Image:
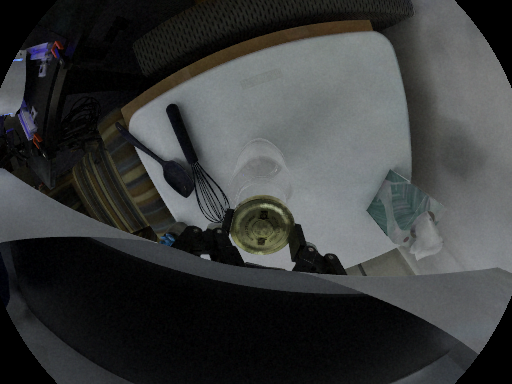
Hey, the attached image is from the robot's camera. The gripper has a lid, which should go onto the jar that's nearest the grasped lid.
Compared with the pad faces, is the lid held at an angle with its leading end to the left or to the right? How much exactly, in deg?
0°

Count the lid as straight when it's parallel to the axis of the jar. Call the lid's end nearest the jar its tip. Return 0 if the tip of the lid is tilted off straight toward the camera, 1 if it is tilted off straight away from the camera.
1

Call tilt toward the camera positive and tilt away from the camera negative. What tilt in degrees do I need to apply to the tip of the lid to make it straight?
+7°

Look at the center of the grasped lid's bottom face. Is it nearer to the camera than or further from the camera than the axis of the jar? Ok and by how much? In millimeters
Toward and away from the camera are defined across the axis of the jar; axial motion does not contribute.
8.5 mm further

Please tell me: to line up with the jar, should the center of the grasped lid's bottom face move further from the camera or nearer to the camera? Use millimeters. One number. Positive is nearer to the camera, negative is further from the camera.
8.5

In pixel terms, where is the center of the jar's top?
x=261, y=206

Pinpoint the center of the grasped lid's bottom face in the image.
x=262, y=224

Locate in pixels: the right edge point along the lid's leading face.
x=293, y=222

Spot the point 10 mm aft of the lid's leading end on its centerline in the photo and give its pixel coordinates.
x=262, y=229

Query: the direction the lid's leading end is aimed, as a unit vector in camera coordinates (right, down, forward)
[-0.01, -0.33, 0.94]

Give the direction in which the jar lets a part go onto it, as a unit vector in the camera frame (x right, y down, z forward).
[0.01, -0.45, 0.89]

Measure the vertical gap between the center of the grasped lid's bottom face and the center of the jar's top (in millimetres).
21.6

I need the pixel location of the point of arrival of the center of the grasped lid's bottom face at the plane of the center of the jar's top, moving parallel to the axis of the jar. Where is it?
x=261, y=212

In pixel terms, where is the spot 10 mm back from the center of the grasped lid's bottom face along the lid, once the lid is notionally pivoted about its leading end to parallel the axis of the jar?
x=262, y=230
